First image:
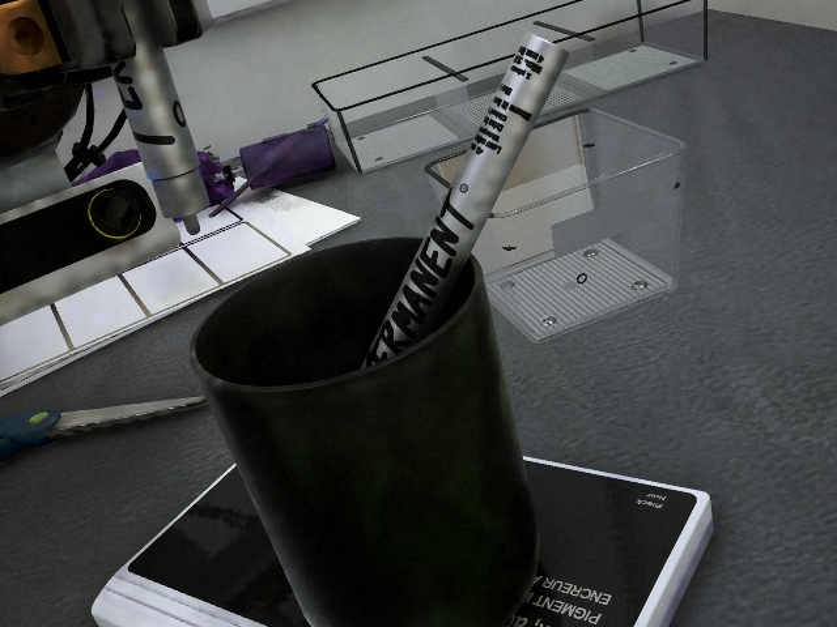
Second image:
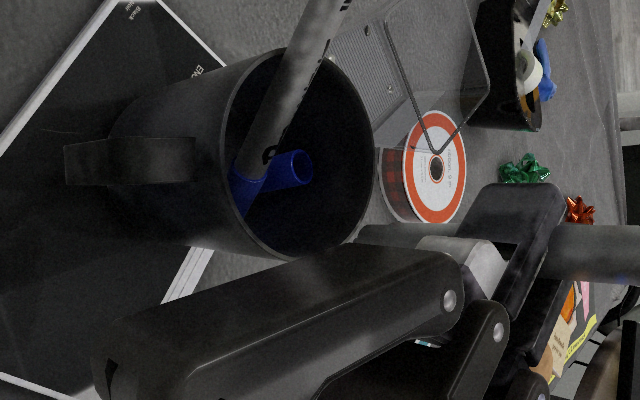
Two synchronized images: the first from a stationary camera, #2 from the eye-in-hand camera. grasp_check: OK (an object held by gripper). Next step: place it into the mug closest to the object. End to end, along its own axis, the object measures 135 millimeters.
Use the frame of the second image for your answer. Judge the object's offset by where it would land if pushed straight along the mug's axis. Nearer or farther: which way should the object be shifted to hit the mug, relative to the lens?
Farther
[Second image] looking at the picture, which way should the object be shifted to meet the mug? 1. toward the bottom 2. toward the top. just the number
2
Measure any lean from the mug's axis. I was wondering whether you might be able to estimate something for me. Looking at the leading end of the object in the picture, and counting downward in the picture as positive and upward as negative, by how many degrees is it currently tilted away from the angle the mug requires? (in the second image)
+2°
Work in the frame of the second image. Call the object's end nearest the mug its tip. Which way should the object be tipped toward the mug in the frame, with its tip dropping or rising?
rising
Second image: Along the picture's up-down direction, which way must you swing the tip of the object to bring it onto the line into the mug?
Upward
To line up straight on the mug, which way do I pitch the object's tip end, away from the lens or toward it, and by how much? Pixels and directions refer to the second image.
Toward the lens, 4°
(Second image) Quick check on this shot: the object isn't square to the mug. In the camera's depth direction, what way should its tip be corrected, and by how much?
Toward the camera, 4°
